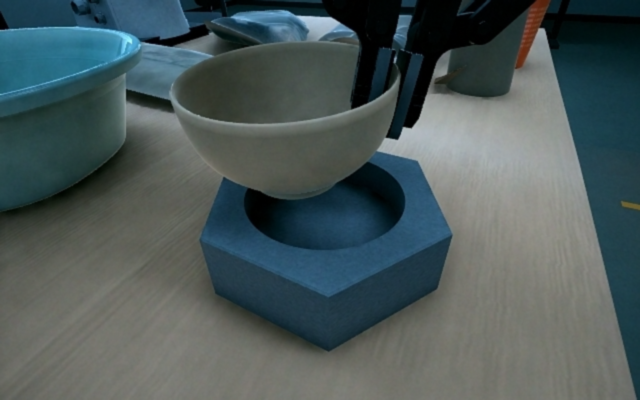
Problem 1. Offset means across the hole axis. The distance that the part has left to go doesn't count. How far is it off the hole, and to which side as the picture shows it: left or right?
14 mm to the left
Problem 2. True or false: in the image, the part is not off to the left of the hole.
False
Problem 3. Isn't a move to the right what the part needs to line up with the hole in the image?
Yes
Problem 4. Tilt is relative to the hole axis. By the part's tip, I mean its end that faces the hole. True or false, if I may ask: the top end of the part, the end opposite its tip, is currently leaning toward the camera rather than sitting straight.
True
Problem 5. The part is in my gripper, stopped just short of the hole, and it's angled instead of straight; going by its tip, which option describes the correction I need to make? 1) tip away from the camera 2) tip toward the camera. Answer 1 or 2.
2
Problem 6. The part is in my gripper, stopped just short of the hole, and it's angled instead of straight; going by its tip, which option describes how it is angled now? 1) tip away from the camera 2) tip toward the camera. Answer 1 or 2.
1
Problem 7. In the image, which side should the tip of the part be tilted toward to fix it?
Left
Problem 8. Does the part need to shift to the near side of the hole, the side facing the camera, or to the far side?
near
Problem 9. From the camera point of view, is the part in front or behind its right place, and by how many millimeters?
Behind, 14 mm
